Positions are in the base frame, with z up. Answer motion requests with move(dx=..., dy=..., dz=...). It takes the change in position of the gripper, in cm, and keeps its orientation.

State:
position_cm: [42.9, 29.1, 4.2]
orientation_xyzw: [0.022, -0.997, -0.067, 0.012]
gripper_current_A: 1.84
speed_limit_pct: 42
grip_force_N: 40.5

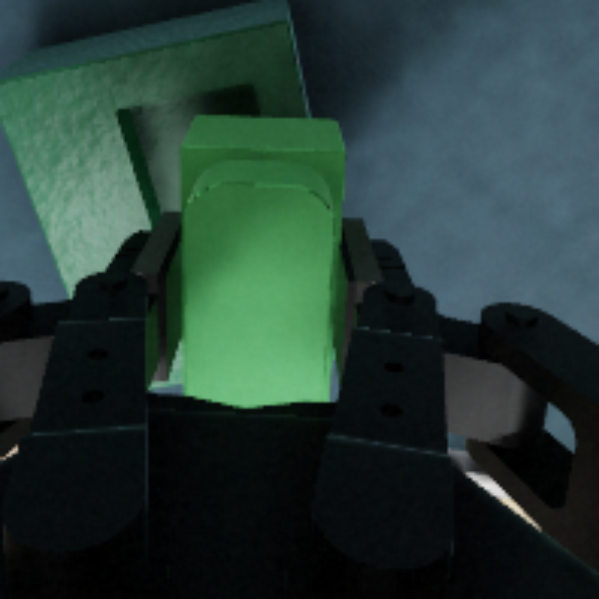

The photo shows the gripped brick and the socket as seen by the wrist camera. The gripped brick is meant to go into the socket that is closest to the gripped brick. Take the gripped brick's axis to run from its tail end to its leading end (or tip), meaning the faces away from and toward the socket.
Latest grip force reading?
40.5 N

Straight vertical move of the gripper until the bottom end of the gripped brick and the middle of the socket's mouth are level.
move(dx=0.0, dy=0.0, dz=-1.9)
